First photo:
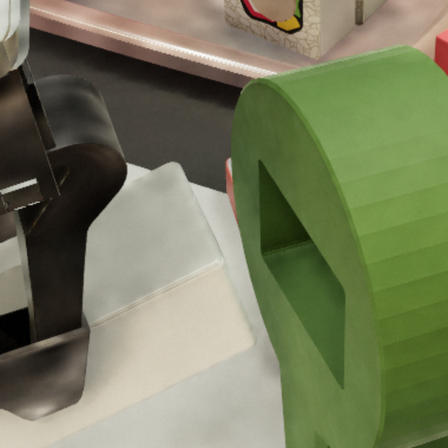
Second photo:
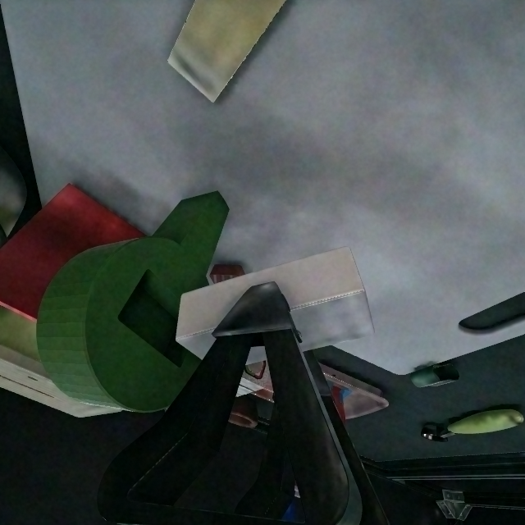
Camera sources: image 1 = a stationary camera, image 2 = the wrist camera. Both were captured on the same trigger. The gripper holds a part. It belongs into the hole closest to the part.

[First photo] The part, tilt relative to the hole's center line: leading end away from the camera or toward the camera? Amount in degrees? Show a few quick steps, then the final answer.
If it were straight, the part would be seen about 76° from end-on
It's seen about 91° from end-on
Its back end leans 91 - 76 = 15° away from the camera, so its leading end points toward the camera
Final answer: toward, 15 deg
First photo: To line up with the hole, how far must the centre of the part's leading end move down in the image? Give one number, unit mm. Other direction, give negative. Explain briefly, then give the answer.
Leading end at (219, 247), hole at (300, 272)
Gap along the axis ≈ 12.3 mm
Pushed straight in, it lands at (277, 232)
Its miss has a component of 44.7 px up in the image
Scale that way ≈ 5.05 px/mm
Offset = 44.7 / 5.05 = 8.9 mm
Final answer: 8.9
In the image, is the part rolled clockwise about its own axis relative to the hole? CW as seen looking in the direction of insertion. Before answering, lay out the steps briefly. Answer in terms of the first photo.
Across its leading end, its midline runs from (199, 206) to (239, 288)
Matched to the hole, that would run from (201, 210) to (237, 283)
So it's rolled about 7° counterclockwise
Final answer: no
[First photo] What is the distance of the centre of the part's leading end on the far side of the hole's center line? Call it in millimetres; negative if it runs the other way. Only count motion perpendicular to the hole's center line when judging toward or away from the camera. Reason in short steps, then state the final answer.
The first photo: leading end at (219, 247), hole at (300, 272)
The second photo: leading end at (198, 335), hole at (164, 319)
Let g be the gap along the axis, d the offset away from the first photo's camera, and s the offset downward in the first photo
s ≈ -8.9 mm
In the first photo it looks 14.0 mm out along the axis: 0.96 g + 0.28 d = 14.0
In the second photo it looks 15.2 mm out along the axis: 0.7 g + 0.7 d - 0.11 s = 15.2
Solving: g = 12.2 mm, d = 8.1 mm
Final answer: 8.1
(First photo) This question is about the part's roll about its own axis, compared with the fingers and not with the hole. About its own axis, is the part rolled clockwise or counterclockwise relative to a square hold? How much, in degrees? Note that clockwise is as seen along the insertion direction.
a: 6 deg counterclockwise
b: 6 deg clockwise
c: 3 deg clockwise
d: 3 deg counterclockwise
a
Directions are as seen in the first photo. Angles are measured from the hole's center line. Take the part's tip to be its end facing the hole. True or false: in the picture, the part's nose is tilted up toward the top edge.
True
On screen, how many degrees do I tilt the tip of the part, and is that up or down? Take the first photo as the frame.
10°, down
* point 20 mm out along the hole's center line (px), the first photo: (204, 299)
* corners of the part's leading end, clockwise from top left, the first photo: (176, 156), (215, 236), (265, 344), (224, 260)
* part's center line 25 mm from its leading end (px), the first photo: (104, 302)
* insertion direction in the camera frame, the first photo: [0.91, -0.24, 0.34]
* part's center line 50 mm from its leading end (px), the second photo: (302, 308)
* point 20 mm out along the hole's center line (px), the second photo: (198, 318)
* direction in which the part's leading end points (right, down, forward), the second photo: [-0.93, 0.28, 0.22]
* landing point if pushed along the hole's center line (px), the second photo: (178, 335)
